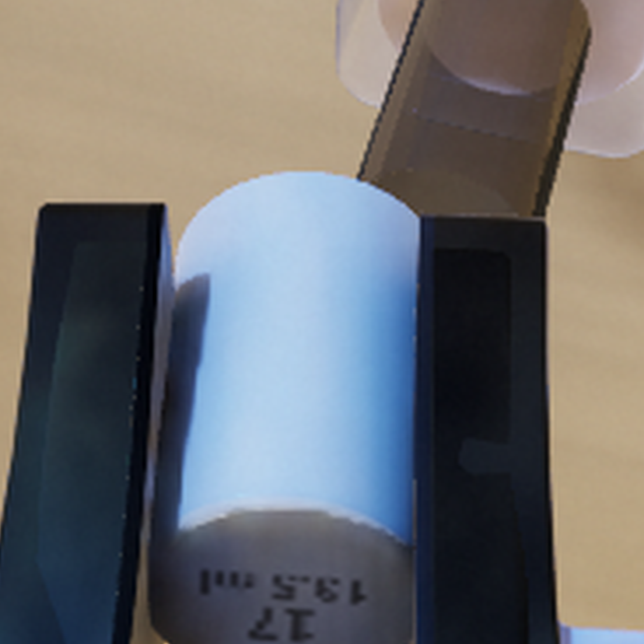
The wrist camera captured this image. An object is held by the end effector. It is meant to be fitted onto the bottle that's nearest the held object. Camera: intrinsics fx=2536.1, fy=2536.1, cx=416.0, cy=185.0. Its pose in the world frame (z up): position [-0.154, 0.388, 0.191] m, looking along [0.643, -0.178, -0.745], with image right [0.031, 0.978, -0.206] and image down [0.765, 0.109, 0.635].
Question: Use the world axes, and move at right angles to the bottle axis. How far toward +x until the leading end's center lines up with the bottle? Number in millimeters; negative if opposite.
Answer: 4

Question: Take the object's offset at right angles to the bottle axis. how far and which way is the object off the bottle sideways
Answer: 7 mm left

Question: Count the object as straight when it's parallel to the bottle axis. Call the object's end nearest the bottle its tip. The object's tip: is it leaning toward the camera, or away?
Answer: away

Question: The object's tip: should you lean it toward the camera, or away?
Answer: toward

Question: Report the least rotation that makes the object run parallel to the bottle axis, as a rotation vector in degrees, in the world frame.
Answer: [11, 0, 0]

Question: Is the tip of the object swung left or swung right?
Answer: It's swung left.

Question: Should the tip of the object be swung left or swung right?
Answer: It should be swung right.

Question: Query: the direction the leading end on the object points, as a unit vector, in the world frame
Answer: [0.00, -0.19, -0.98]
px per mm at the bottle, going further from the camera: 10.9
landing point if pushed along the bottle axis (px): [338, 192]

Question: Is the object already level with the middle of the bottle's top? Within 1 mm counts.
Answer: no
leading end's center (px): [309, 272]
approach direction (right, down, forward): [0.21, -0.63, 0.74]
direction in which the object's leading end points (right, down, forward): [0.02, -0.65, 0.76]
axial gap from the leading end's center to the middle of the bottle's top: 8 mm
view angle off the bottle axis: 43°
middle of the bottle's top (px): [437, 243]

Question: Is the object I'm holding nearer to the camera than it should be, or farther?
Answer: It's nearer than it should be.

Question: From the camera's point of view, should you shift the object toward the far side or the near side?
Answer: The far side
